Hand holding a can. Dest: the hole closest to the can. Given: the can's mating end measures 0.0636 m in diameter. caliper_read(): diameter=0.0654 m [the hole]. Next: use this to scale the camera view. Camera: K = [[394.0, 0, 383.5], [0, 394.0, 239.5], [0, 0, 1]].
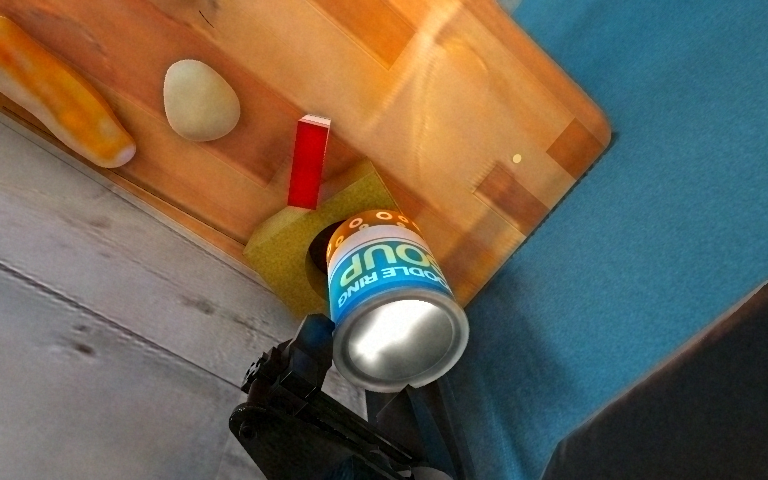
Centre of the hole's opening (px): (354, 265)
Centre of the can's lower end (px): (376, 254)
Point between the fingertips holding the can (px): (352, 370)
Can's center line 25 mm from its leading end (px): (382, 276)
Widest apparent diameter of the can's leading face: 99 px
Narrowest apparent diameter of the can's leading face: 83 px
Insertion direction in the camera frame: [-0.13, -0.36, 0.92]
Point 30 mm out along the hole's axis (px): (357, 286)
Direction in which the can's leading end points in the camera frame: [-0.16, -0.49, 0.85]
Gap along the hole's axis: 8 mm
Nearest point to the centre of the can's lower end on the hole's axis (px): (355, 270)
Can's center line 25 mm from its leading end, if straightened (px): (381, 271)

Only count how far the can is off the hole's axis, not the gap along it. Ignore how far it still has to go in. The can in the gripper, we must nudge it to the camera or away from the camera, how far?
Away from the camera, 8 mm.

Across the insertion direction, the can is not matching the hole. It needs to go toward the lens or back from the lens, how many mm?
Back from the lens, 8 mm.

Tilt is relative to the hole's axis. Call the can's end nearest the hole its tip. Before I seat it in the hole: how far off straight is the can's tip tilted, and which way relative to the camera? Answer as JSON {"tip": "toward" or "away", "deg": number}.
{"tip": "toward", "deg": 9}

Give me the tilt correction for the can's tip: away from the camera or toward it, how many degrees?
Away from the camera, 9°
